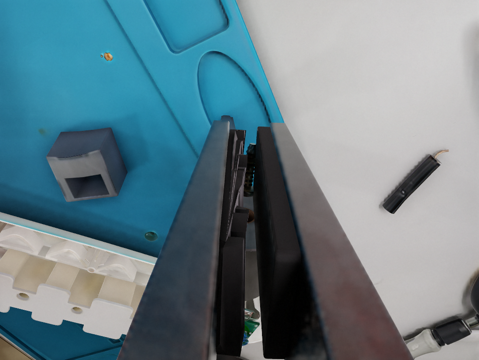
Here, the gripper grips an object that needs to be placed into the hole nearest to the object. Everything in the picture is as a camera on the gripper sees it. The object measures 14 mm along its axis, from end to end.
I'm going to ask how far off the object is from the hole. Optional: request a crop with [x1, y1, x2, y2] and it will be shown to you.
[170, 100, 330, 260]
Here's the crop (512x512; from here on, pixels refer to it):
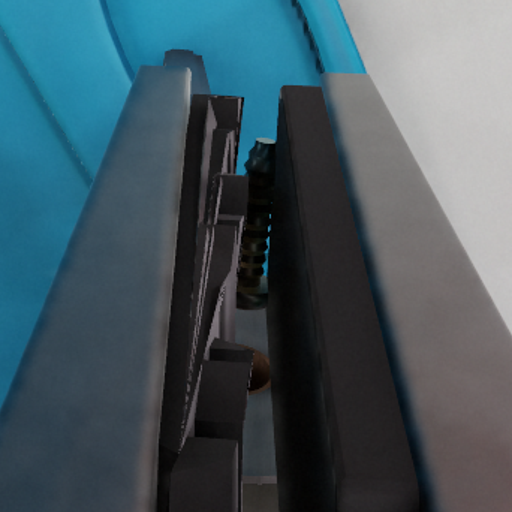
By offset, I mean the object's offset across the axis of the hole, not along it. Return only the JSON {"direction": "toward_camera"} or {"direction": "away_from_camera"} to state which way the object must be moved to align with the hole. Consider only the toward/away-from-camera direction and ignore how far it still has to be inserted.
{"direction": "away_from_camera"}
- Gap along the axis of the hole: 9 mm
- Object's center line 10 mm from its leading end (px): (261, 186)
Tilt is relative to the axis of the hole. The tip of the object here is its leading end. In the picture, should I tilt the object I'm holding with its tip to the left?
Yes
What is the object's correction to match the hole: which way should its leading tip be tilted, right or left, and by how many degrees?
Left, 2 degrees
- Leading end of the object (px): (242, 303)
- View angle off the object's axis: 65°
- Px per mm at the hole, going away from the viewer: 7.4
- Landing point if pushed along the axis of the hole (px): (225, 385)
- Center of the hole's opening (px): (233, 368)
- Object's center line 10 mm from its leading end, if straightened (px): (263, 197)
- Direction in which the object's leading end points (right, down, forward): [-0.14, 0.91, 0.39]
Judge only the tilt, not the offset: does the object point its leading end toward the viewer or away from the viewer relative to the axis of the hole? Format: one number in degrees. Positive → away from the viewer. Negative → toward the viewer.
-11
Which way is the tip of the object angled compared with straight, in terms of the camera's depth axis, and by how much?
Toward the camera, 11°
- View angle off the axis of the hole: 51°
